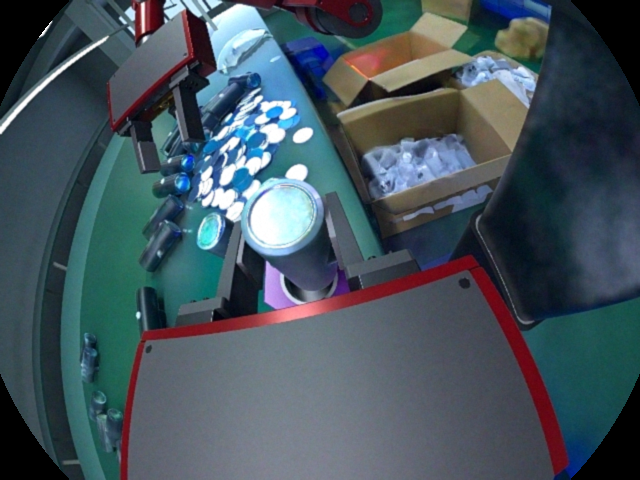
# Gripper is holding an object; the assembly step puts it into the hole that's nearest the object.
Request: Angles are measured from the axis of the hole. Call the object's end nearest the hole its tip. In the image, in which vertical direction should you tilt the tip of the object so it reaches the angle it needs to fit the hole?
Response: Up

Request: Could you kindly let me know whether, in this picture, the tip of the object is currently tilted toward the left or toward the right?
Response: The tip is tilted toward the right.

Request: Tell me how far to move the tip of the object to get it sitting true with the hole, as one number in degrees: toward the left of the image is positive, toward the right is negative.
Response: 4°

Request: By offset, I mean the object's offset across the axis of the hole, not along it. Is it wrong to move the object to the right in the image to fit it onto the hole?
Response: Yes

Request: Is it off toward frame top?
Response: Yes

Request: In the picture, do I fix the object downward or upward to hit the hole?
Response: Fix it downward in the picture.
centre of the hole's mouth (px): (308, 277)
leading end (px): (312, 267)
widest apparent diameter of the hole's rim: 50 px
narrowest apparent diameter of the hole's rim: 49 px
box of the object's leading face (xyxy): [289, 243, 337, 291]
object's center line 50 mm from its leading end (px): (302, 250)
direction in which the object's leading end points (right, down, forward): [0.13, 0.36, 0.92]

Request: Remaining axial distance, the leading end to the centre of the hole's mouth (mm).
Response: Can't tell exactly from nearly end-on: about 0 to 17 mm. A side view would settle it.
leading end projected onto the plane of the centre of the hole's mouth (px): (313, 267)
